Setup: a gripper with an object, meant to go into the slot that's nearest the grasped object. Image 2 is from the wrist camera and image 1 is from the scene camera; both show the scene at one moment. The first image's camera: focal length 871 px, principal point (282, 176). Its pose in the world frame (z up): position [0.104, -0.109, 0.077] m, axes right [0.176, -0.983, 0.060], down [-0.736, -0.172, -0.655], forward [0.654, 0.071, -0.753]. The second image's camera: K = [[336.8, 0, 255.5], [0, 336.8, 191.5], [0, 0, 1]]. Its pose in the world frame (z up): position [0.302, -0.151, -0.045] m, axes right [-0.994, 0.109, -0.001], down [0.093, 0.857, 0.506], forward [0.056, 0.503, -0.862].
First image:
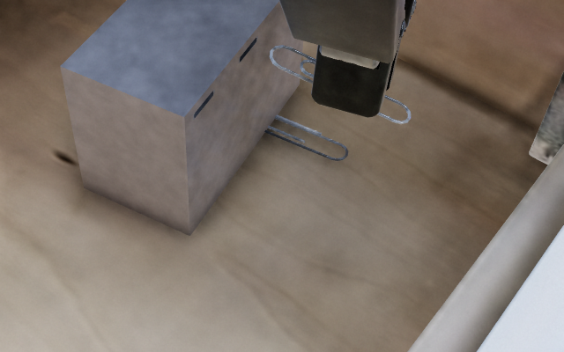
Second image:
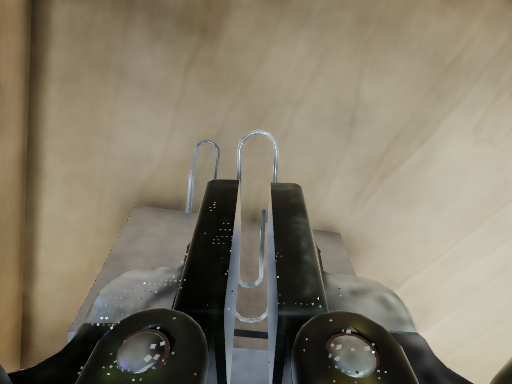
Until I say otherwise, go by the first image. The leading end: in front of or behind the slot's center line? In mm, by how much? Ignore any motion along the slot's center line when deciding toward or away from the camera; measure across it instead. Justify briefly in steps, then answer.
The first image: leading end at (270, 50), slot at (248, 49)
The second image: leading end at (250, 322), slot at (248, 333)
Let g be the gap along the axis, d the offset away from the first image's camera, and s the offset downward in the first image
s ≈ -2.0 mm
In the first image it looks 6.5 mm out along the axis: 0.94 g + 0.34 d = 6.5
In the second image it looks -0.2 mm across the axis (right is positive): -0.85 d + 0.53 s = -0.2
Solving: g = 7.3 mm, d = -1.0 mm
=> 1.0 mm in front

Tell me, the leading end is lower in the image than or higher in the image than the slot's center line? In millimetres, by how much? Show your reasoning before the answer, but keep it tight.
Leading end at (270, 50), slot at (248, 49)
Gap along the axis ≈ 7.3 mm
Pushed straight in, it lands at (249, 43)
Its miss has a component of 6.5 px toward the top of the picture
Scale that way ≈ 3.18 px/mm
Offset = 6.5 / 3.18 = 2.0 mm
=> 2.0 mm higher

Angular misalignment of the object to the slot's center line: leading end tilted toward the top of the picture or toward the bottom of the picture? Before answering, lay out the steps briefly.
Leading end at (270, 50)
30 mm back along its center line: (356, 91)
If it were straight, that would be at (357, 83)
The difference has a component of 7.5 px toward the bottom of the picture
At about 3.25 px/mm, that's 7.5 / 3.25 = 2.3 mm
Its tail end leans asin(2.3 / 30) = 4° that way, so its leading end points toward the top of the picture
=> up

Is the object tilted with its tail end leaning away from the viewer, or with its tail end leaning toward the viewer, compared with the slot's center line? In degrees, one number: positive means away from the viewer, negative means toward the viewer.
16
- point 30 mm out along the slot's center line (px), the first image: (334, 82)
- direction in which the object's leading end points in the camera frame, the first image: [-0.91, -0.42, -0.03]
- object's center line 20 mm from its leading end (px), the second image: (252, 252)
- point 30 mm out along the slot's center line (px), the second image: (270, 250)
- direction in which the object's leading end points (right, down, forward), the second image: [-0.03, 0.96, 0.28]
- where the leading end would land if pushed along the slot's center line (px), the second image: (246, 340)

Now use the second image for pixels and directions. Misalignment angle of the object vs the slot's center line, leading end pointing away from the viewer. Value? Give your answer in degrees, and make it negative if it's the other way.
-12

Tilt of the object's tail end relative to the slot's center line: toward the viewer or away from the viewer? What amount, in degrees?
12 degrees away
